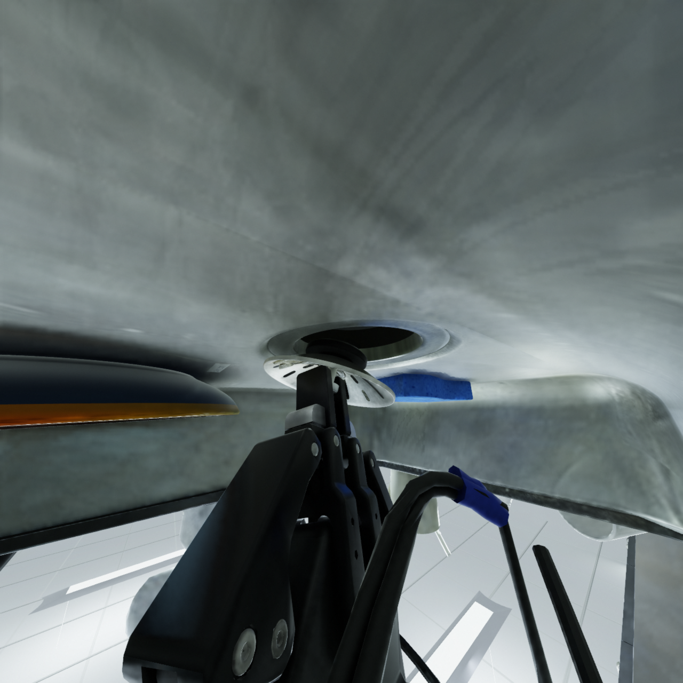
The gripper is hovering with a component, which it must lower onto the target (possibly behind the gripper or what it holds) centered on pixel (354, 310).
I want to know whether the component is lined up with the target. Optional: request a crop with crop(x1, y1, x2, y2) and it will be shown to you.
crop(260, 170, 520, 430)
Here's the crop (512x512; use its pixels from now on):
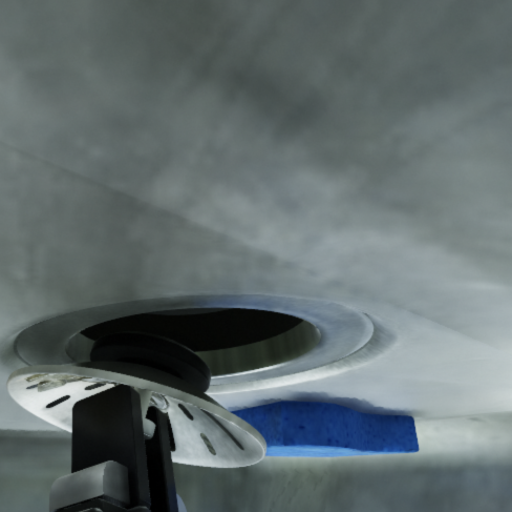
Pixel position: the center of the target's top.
[186, 275]
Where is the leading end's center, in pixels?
[153, 355]
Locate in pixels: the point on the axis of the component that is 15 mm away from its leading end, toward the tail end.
[142, 396]
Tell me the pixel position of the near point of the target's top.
[190, 209]
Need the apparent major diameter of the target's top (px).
233 px
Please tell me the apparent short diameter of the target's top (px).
103 px
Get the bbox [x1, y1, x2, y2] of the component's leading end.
[100, 327, 207, 378]
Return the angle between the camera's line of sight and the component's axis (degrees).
67 deg
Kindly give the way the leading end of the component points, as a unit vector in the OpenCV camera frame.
[0.24, -0.87, 0.43]
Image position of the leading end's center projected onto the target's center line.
[190, 355]
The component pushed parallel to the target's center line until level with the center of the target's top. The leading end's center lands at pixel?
[151, 275]
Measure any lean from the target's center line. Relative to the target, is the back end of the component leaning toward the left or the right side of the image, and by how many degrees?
Toward the left side, 15 degrees
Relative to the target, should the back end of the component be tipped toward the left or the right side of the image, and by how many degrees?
Toward the right side, 15 degrees
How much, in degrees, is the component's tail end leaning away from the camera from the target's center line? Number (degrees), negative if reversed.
-10
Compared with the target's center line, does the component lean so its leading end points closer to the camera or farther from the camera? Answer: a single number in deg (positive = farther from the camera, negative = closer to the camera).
10
